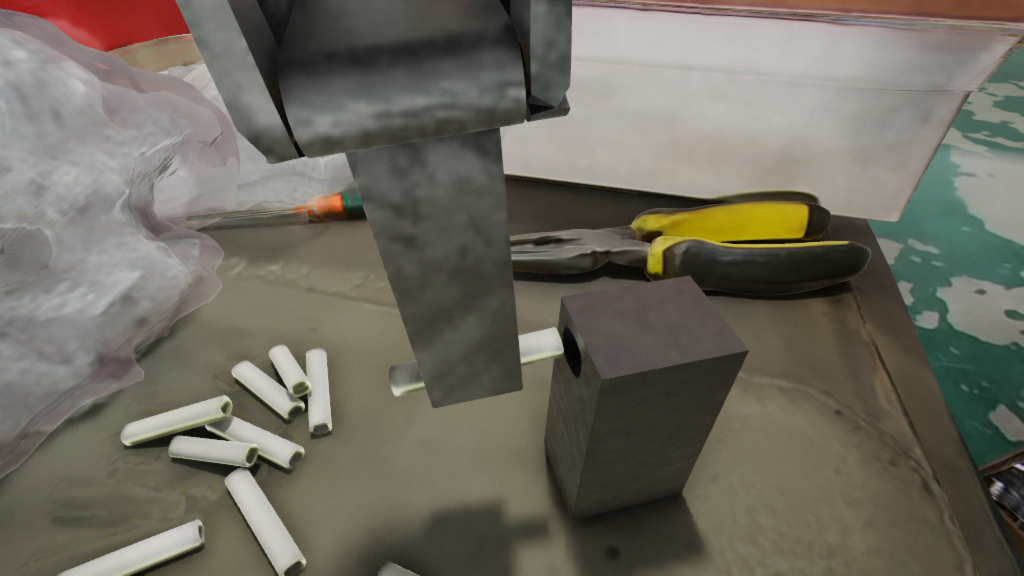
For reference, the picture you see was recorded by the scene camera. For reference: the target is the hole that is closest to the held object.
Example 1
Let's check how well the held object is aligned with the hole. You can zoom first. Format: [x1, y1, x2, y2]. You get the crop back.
[490, 270, 620, 400]
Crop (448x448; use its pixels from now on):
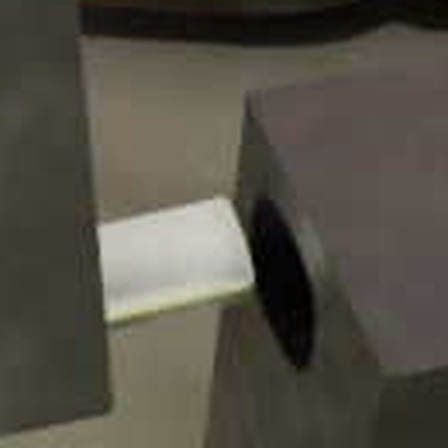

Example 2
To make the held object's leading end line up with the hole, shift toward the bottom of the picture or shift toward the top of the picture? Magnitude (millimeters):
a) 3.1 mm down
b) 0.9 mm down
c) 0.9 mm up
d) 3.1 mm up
a

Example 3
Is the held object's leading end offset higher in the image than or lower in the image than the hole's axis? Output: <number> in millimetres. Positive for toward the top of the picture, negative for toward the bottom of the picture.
3.1

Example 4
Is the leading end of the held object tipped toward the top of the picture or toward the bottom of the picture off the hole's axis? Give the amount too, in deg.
Up, 3°

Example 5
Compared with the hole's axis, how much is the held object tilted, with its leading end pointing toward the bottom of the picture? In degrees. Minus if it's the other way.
-3
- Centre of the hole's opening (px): (281, 282)

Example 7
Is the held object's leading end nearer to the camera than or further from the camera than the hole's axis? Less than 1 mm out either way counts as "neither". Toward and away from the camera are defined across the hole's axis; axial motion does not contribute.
Nearer

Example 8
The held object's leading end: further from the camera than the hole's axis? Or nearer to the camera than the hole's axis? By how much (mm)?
Nearer, 2.9 mm

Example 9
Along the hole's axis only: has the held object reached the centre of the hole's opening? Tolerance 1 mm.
No
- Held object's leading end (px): (241, 246)
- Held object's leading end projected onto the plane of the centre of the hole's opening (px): (284, 238)
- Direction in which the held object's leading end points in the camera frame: [0.97, -0.22, 0.07]
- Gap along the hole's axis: 3.4 mm
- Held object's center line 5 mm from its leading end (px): (174, 262)

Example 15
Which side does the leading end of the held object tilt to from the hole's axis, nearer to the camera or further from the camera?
Nearer

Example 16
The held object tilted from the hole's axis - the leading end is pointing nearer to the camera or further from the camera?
Nearer
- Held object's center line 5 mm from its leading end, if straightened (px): (175, 258)
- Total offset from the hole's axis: 4.3 mm
